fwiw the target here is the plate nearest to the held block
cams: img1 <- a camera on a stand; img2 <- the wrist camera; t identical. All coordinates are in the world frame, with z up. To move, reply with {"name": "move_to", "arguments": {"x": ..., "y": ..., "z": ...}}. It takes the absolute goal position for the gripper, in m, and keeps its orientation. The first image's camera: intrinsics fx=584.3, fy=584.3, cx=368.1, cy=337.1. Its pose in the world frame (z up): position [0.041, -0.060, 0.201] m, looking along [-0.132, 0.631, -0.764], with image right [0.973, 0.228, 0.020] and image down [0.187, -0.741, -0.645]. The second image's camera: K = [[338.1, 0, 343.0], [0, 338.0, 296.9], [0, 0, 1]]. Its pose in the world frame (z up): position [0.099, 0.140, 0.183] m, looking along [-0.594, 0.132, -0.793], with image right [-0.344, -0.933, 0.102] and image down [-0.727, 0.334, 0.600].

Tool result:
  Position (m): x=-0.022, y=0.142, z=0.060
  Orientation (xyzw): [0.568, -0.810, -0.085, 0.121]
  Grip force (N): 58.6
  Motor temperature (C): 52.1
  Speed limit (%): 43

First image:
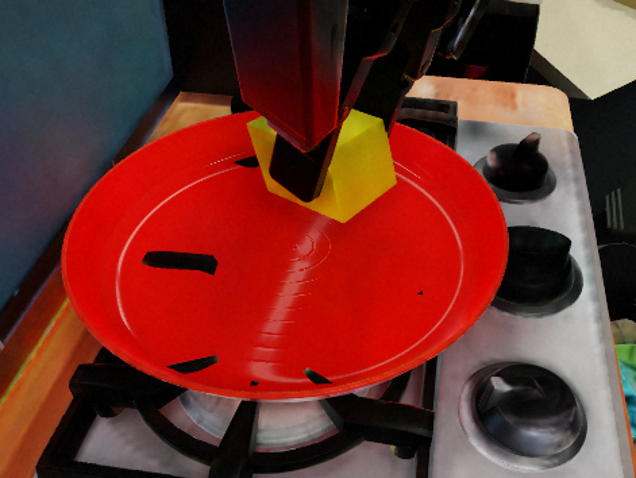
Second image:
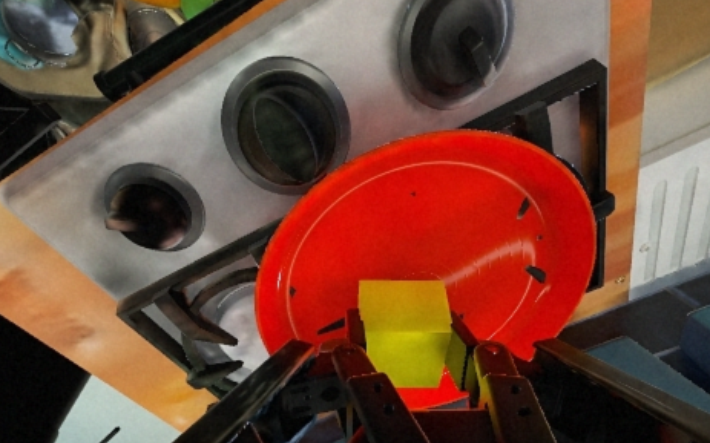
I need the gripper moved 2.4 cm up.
{"name": "move_to", "arguments": {"x": -0.022, "y": 0.142, "z": 0.084}}
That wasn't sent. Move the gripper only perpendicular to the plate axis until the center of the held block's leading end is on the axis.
{"name": "move_to", "arguments": {"x": -0.037, "y": 0.128, "z": 0.060}}
